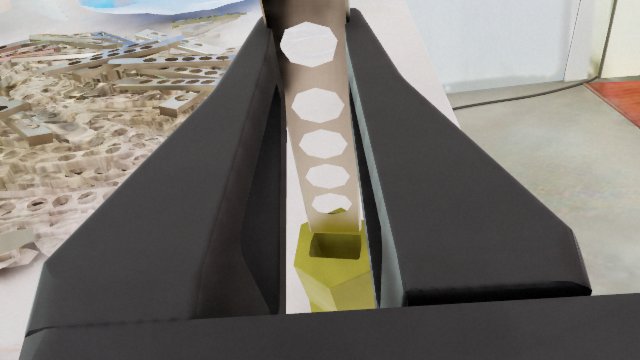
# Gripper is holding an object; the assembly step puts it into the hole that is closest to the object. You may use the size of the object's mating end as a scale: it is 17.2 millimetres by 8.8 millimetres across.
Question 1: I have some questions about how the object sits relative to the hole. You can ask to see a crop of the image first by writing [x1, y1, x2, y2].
[220, 90, 460, 330]
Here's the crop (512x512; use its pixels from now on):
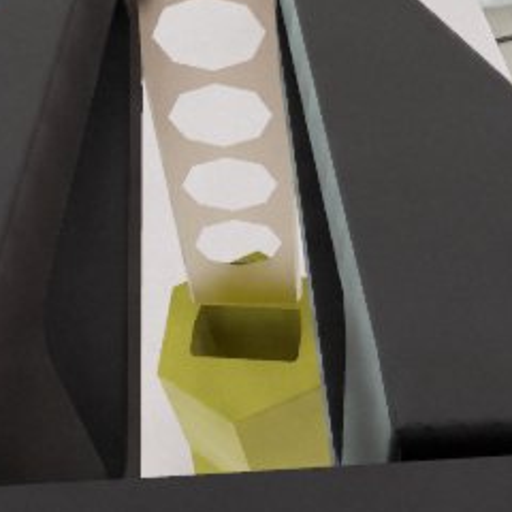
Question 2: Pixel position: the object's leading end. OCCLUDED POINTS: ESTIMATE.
(246, 283)
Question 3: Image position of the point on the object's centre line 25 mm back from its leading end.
(235, 193)
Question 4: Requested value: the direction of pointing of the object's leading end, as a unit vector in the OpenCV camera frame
[0.09, 0.57, 0.82]
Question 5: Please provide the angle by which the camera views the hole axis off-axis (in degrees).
29
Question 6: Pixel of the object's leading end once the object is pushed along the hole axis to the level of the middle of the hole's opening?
(254, 313)
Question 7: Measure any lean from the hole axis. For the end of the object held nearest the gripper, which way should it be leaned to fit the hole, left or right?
left
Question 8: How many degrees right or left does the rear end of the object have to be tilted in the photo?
4° left.
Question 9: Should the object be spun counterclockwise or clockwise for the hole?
Clockwise
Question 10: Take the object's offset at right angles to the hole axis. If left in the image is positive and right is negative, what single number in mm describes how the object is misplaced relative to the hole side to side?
-2.2 mm
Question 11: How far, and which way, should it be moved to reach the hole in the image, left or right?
2.2 mm left
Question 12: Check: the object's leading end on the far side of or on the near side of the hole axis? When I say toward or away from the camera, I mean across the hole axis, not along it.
Far side
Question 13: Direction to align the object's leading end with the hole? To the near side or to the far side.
Near side
